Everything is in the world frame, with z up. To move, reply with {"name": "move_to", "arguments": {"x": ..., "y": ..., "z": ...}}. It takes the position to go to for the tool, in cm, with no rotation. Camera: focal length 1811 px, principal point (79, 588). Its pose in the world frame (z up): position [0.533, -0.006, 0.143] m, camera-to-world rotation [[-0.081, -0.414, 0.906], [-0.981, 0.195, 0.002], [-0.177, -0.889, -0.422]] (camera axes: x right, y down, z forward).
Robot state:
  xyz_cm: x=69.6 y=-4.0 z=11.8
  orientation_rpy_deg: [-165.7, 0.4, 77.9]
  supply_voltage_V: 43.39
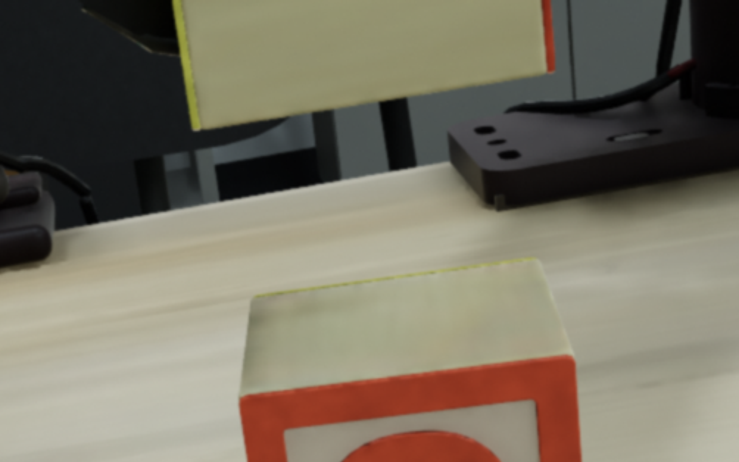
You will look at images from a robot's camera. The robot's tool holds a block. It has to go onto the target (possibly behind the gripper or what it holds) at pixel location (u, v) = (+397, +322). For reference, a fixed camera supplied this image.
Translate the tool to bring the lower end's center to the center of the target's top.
{"name": "move_to", "arguments": {"x": 69.3, "y": -4.0, "z": 9.6}}

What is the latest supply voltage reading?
43.39 V
